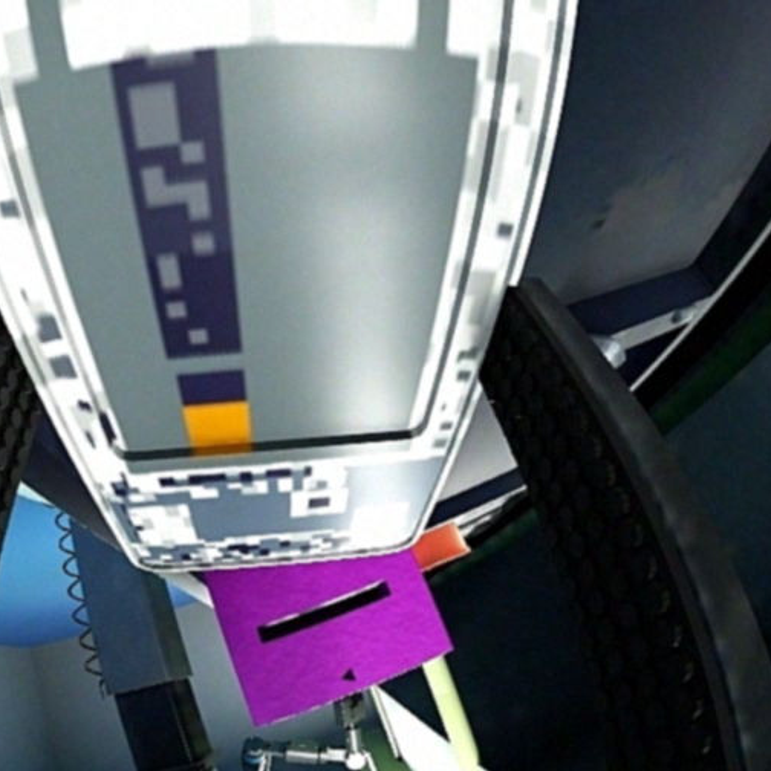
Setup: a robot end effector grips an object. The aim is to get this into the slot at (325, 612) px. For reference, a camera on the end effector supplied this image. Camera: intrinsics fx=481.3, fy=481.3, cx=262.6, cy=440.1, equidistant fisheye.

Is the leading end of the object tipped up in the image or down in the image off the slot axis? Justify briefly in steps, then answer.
Leading end at [275, 554]
50 mm back along its center line: [271, 439]
If it were straight, that would be at [269, 497]
The difference has a component of 61.3 px up in the image
At about 4.88 px/mm, that's 61.3 / 4.88 = 12.6 mm
Its rear end leans asin(12.6 / 50) = 15° that way, so its leading end points down in the image
So: down
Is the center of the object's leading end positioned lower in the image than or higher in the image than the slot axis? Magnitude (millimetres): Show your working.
Leading end at [275, 554], slot at [325, 612]
Gap along the axis ≈ 157.6 mm
Pushed straight in, it lands at [282, 608]
Its miss has a component of 4.4 px up in the image
Scale that way ≈ 1.64 px/mm
Offset = 4.4 / 1.64 = 2.7 mm
So: higher, 2.7 mm
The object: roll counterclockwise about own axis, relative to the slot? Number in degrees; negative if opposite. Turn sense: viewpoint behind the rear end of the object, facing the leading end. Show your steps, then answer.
Across its leading end, its midline runs from [150, 562] to [400, 541]
Matched to the slot, that would run from [152, 591] to [389, 515]
So it's rolled about 14° clockwise
So: -14
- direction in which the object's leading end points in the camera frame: [0.04, 0.64, 0.76]
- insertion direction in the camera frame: [0.05, 0.43, 0.90]
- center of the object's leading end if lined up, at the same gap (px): [366, 561]
